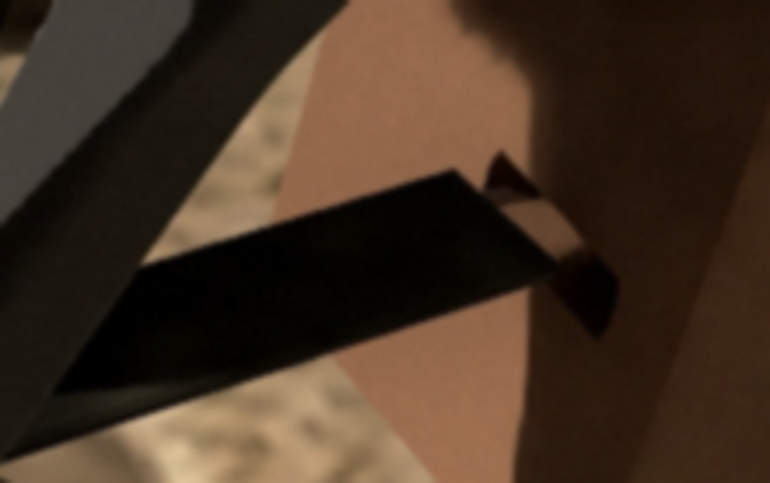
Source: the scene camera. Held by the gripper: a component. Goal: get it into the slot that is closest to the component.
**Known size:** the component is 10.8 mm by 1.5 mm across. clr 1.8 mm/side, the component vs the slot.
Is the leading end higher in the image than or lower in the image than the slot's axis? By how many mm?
higher, 1.9 mm
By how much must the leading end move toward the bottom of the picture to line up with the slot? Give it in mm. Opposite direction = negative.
1.9
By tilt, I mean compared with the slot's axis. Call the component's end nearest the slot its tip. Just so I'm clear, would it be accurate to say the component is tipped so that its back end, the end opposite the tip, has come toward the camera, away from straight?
Yes
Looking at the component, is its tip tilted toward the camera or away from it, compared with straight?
away
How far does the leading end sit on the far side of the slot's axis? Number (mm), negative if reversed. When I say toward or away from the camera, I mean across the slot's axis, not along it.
-5.5
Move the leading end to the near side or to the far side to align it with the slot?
far side
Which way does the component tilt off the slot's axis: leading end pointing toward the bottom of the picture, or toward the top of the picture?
up
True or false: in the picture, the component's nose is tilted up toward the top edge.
True
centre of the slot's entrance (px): [548, 244]
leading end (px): [507, 221]
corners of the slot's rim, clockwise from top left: [496, 143], [623, 284], [601, 346], [476, 206]
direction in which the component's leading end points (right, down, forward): [0.74, -0.31, 0.60]
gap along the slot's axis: 6.8 mm
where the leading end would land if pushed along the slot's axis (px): [593, 202]
